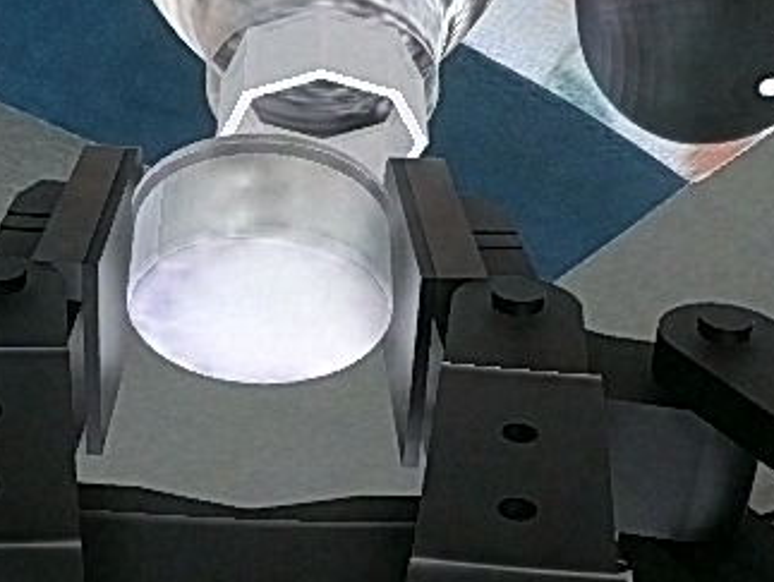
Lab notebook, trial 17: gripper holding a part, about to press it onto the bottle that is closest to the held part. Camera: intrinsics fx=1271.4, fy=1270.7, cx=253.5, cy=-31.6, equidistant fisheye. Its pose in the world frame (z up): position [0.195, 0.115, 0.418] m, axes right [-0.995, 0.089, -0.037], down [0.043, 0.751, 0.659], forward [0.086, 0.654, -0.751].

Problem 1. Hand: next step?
Move the part 7 mm right and 3 mm to the near side. Then guide it straight on.
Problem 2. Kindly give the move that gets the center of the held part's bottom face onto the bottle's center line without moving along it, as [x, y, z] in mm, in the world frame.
[-7.2, -2.1, 0.0]
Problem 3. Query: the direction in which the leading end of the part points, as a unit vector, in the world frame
[0.01, 0.03, -1.00]
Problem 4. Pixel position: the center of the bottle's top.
(322, 143)
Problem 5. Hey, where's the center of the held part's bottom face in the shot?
(262, 221)
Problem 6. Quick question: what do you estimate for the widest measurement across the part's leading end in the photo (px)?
265
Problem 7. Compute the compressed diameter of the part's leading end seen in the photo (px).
166
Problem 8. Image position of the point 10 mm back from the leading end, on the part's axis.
(259, 289)
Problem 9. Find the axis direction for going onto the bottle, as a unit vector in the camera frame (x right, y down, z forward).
[0.04, -0.66, 0.75]
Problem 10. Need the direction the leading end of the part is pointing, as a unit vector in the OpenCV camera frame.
[0.03, -0.64, 0.77]
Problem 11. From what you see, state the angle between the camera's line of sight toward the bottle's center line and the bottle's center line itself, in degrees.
49
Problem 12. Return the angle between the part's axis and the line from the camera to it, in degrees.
51
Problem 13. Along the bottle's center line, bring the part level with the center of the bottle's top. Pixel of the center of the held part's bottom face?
(264, 156)
